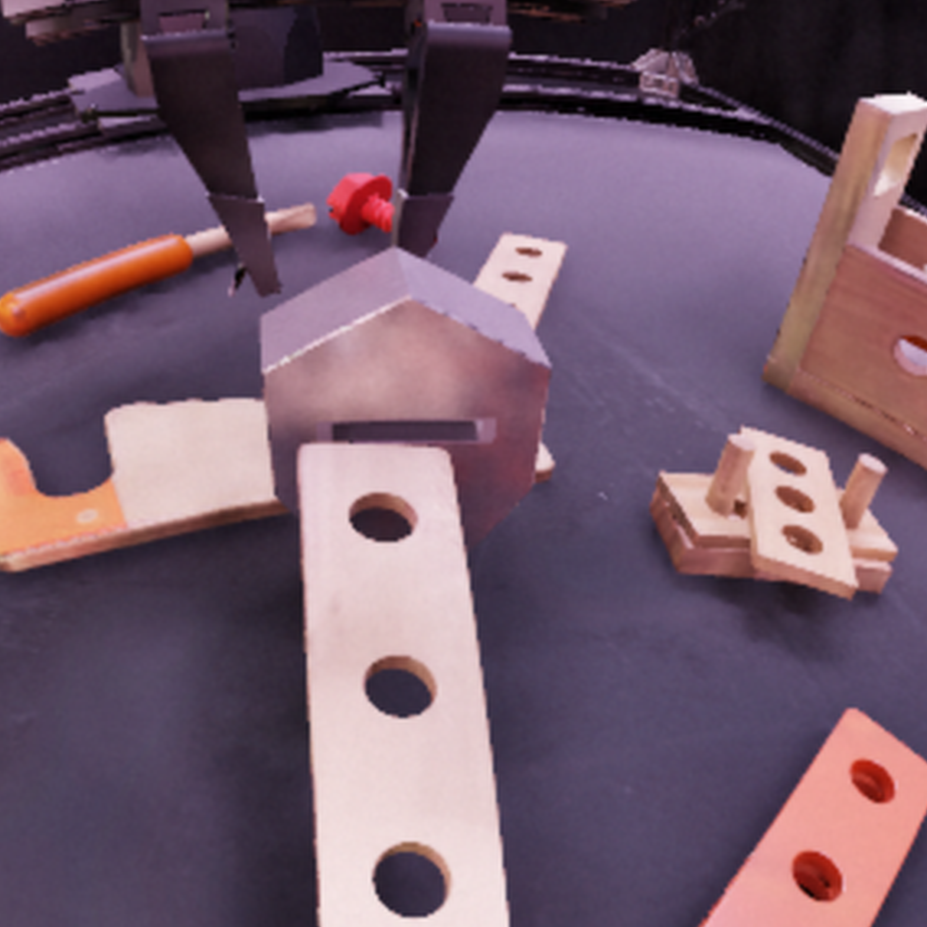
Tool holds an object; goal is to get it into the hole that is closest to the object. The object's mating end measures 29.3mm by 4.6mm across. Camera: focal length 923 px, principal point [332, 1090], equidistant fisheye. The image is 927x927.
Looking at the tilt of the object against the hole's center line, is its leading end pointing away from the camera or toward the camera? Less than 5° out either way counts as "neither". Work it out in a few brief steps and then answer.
Leading end at [372, 450]
50 mm back along its center line: [393, 654]
If it were straight, that would be at [399, 616]
The difference has a component of 40.9 px away from the camera
At about 4.08 px/mm, that's 40.9 / 4.08 = 10.0 mm
Its tail end leans asin(10.0 / 50) = 12° that way, so its leading end points toward the camera
=> Toward
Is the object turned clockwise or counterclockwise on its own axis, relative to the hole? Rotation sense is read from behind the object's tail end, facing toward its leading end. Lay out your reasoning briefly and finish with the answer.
Across its leading end, its midline runs from [299, 449] to [444, 454]
Matched to the hole, that would run from [299, 454] to [445, 450]
So it's rolled about 5° clockwise
=> Clockwise
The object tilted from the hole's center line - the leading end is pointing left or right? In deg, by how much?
Right, 3°
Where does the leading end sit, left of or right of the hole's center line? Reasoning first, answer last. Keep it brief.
Leading end at [372, 450], hole at [407, 430]
Gap along the axis ≈ 6.0 mm
Pushed straight in, it lands at [370, 435]
Its miss has a component of 37.0 px left
Scale that way ≈ 5.03 px/mm
Offset = 37.0 / 5.03 = 7.4 mm
=> Left
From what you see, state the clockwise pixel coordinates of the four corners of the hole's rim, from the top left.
[331, 423], [482, 420], [480, 440], [332, 443]
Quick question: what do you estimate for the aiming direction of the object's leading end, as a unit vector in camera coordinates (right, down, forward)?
[-0.05, -1.00, 0.08]
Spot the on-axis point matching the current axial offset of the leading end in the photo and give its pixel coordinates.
[410, 446]
